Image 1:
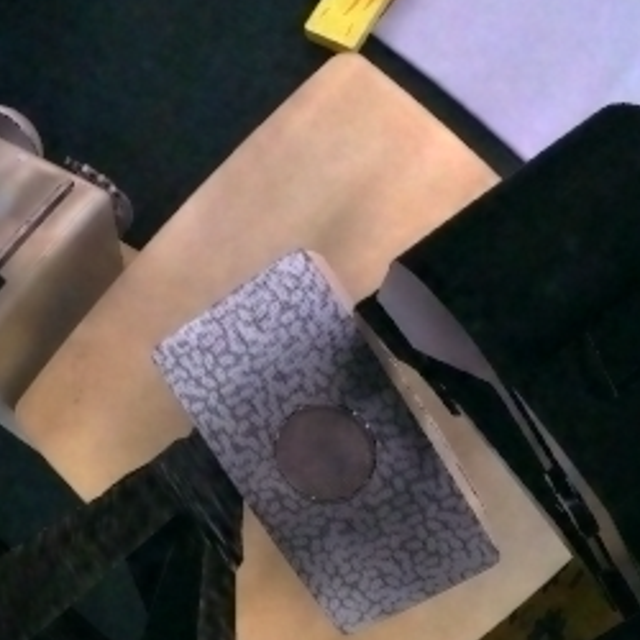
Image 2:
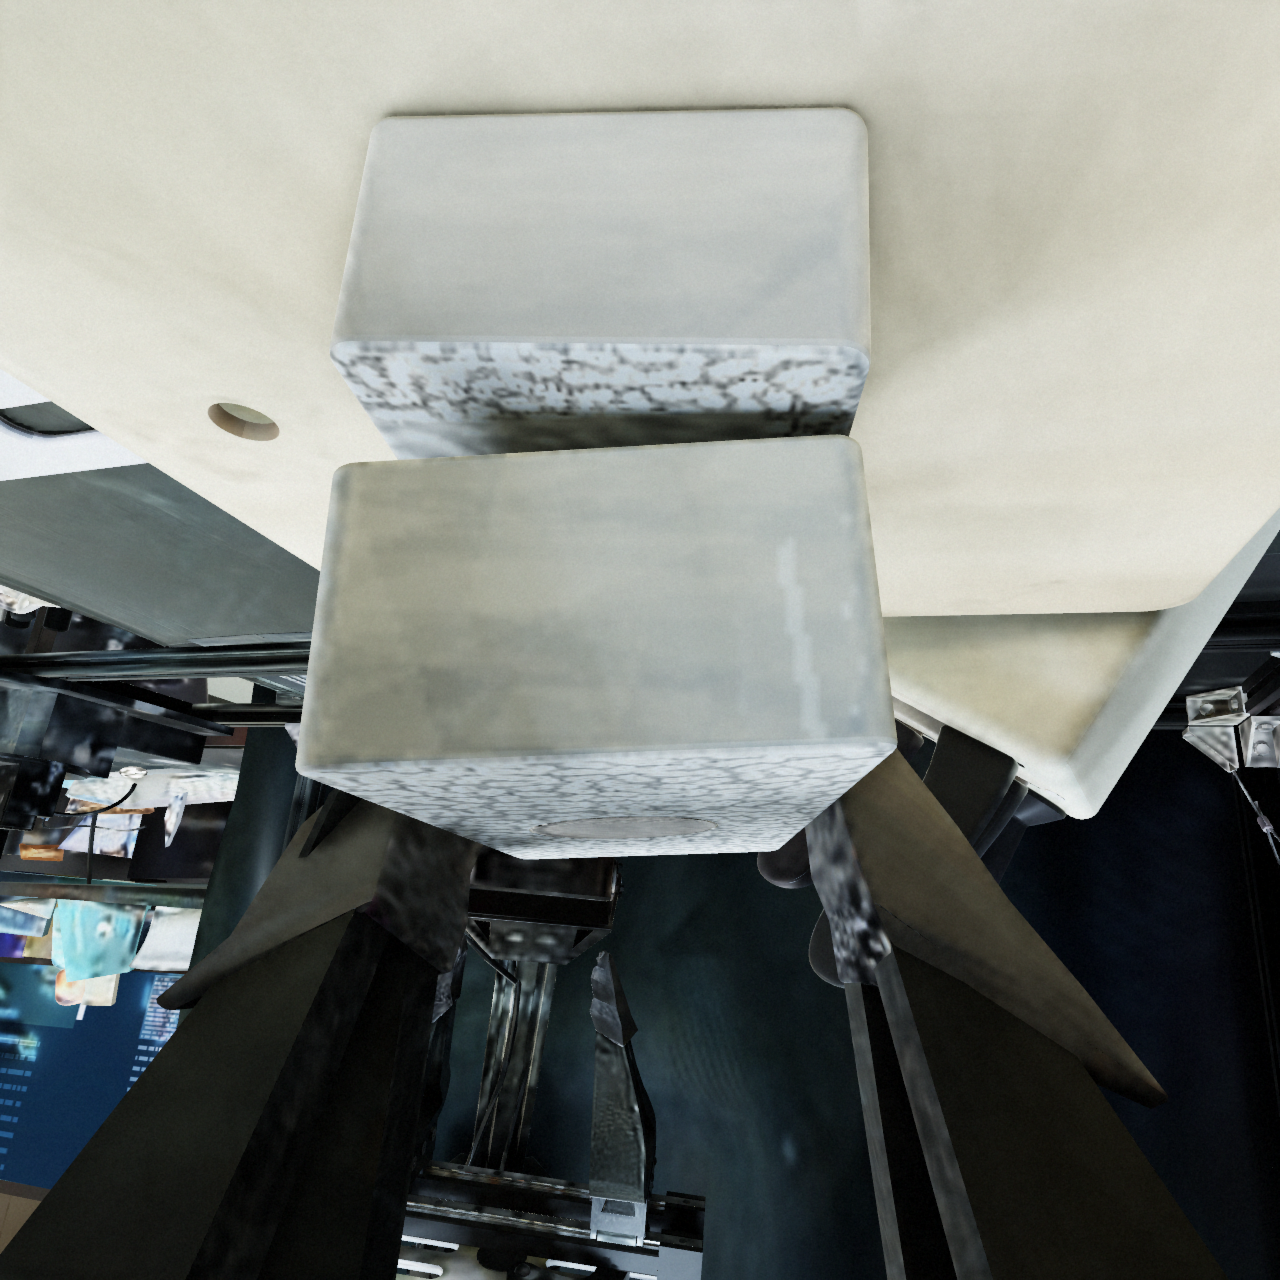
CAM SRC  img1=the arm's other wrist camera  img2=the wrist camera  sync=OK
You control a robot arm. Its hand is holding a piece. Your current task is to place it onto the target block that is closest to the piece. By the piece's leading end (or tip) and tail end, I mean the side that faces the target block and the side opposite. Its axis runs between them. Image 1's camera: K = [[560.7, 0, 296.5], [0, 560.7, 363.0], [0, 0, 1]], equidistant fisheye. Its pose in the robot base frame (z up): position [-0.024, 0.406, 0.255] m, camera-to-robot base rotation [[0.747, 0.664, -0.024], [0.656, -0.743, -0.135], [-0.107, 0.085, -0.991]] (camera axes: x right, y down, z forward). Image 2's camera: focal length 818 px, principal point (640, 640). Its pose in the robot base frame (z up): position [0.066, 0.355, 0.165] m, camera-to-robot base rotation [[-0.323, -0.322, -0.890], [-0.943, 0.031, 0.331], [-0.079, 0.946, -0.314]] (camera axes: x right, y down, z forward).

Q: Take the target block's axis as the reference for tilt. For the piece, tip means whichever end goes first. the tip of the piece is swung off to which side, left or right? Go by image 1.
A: right
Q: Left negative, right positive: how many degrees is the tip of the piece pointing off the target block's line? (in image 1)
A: 4.8°
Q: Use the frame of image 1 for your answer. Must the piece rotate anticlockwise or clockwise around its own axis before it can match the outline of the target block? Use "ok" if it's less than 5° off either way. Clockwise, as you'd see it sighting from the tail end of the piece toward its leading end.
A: ok
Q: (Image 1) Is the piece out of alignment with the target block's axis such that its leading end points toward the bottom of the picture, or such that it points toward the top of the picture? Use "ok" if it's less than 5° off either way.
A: ok
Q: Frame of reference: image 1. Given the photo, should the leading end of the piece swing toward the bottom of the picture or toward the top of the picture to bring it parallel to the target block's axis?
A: Down
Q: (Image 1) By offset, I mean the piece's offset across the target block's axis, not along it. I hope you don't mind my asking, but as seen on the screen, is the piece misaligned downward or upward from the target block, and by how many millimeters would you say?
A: Upward, 2.6 mm
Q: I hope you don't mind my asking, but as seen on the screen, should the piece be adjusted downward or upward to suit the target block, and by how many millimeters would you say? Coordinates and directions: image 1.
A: Downward, 2.6 mm
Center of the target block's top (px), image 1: (346, 437)
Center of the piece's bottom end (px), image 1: (338, 431)
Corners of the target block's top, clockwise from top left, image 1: (192, 352), (326, 258), (493, 516), (361, 595)
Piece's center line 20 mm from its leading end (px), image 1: (325, 460)
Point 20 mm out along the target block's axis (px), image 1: (343, 460)
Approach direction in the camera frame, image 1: [0.11, -0.09, 0.99]
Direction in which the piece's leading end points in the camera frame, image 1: [0.19, -0.15, 0.97]
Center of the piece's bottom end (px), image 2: (627, 626)
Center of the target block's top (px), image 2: (631, 568)
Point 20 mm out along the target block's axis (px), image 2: (614, 756)
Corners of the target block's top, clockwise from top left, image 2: (303, 337), (884, 347), (781, 674), (527, 660)
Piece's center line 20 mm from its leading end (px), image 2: (632, 816)
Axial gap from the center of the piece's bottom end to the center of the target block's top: 5.4 mm
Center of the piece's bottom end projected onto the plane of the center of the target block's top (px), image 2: (631, 579)
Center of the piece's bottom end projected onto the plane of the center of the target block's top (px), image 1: (339, 426)
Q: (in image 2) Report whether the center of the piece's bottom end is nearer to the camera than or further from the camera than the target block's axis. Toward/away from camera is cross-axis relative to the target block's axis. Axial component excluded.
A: Further
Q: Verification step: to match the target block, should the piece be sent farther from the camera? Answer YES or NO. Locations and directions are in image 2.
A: NO
